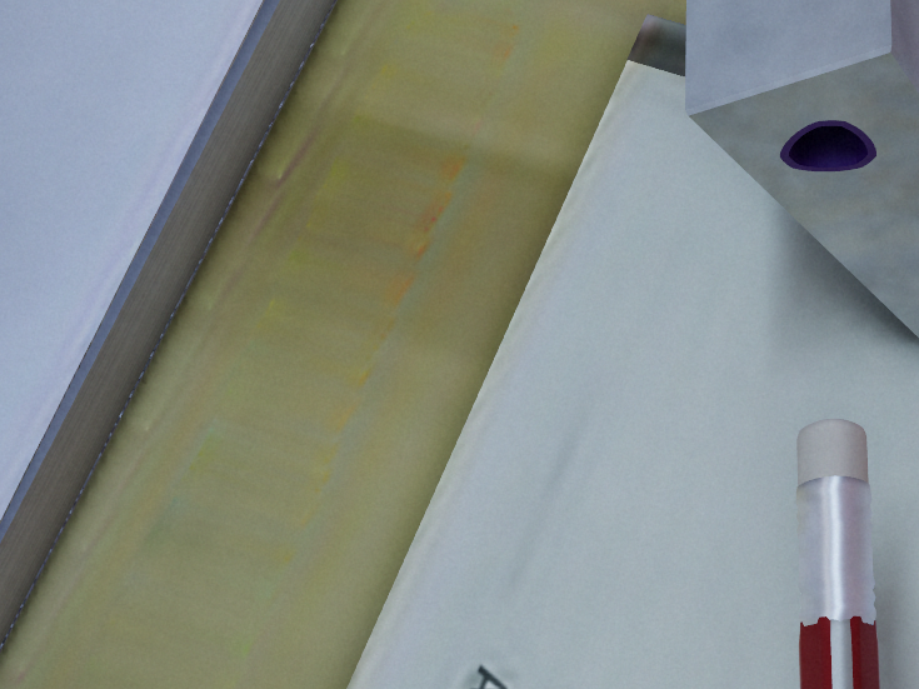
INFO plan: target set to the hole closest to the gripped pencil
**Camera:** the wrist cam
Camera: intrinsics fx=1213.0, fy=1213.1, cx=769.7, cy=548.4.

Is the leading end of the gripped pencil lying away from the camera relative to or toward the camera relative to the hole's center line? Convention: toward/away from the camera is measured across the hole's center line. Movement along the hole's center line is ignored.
toward
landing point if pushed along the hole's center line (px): [825, 101]
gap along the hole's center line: 35 mm
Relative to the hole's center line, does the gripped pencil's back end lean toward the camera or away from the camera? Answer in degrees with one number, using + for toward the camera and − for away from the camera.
-1
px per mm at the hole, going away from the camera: 5.0
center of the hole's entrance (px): [828, 148]
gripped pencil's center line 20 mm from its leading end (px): [838, 634]
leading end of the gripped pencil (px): [831, 426]
